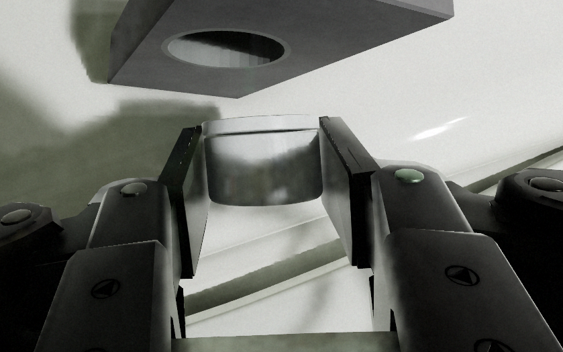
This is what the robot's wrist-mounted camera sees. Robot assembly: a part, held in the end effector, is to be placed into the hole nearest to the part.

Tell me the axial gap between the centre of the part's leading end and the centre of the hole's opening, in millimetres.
18.8 mm

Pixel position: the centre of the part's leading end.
(259, 119)

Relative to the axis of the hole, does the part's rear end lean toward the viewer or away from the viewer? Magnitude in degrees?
away, 5 degrees

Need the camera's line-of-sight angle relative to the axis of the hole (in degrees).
72 degrees

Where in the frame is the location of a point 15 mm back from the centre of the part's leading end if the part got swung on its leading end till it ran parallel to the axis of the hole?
(258, 177)

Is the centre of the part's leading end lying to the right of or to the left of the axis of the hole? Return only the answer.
right

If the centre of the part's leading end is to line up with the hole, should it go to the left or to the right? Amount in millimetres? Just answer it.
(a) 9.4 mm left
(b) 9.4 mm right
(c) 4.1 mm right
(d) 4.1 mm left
a

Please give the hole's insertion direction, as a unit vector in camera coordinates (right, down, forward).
[0.03, -0.98, 0.19]

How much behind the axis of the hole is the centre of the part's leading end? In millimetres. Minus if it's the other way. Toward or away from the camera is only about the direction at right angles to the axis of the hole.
-0.6

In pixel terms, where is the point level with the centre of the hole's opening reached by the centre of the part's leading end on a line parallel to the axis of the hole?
(260, 51)

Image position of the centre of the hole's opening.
(226, 51)

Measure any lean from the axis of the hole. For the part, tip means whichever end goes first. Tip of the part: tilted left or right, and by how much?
Left by 4°

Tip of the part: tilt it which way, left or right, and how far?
4° to the right

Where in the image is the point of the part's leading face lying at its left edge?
(201, 122)

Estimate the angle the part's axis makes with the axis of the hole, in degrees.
7 degrees
